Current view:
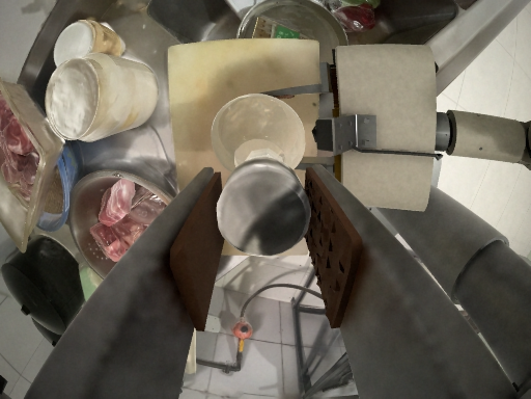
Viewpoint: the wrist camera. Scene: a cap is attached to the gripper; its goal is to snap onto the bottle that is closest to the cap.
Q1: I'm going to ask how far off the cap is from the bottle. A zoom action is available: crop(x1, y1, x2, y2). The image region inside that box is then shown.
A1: crop(200, 90, 340, 230)
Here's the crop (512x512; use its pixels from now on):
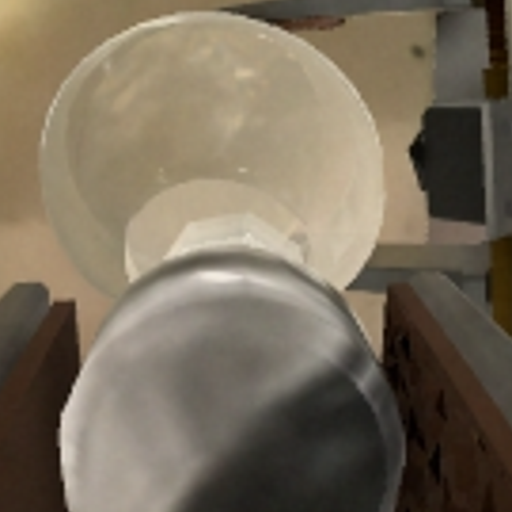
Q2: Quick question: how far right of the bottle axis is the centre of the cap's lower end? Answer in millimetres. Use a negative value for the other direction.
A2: 0.3
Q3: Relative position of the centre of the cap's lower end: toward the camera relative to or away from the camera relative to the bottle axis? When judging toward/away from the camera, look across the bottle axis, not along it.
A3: toward
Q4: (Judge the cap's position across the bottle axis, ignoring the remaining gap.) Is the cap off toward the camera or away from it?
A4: toward
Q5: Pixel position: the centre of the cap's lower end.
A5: (231, 387)
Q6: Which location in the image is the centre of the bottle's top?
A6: (231, 320)
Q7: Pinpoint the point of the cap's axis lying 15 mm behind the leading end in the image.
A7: (231, 453)
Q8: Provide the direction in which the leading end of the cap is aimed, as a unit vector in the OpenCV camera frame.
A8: [-0.01, -0.40, 0.92]
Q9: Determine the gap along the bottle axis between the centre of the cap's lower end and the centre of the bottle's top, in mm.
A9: 32.7
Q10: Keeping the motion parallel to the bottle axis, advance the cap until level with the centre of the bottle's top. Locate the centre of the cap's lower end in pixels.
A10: (233, 297)
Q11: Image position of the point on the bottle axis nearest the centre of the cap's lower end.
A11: (227, 417)
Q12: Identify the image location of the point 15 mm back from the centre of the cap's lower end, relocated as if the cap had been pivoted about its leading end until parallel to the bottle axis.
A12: (228, 453)
